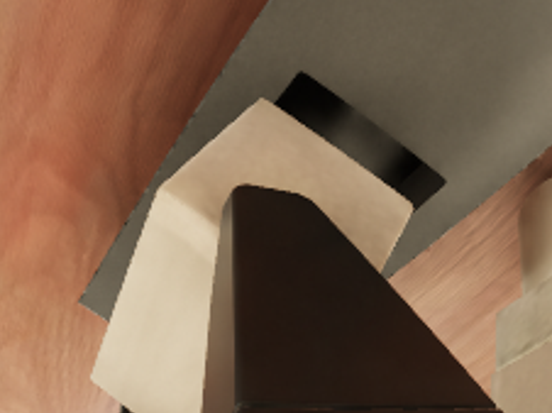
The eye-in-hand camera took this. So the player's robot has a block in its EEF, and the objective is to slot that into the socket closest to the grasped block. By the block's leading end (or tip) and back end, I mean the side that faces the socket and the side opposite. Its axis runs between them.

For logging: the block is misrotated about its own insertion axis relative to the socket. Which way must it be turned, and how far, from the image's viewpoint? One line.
clockwise 8 degrees

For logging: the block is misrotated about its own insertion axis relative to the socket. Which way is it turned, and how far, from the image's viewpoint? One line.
counterclockwise 8 degrees

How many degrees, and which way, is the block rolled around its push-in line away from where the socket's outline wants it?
8° counterclockwise.

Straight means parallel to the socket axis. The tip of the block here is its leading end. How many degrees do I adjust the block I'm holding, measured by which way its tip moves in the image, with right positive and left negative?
-11°
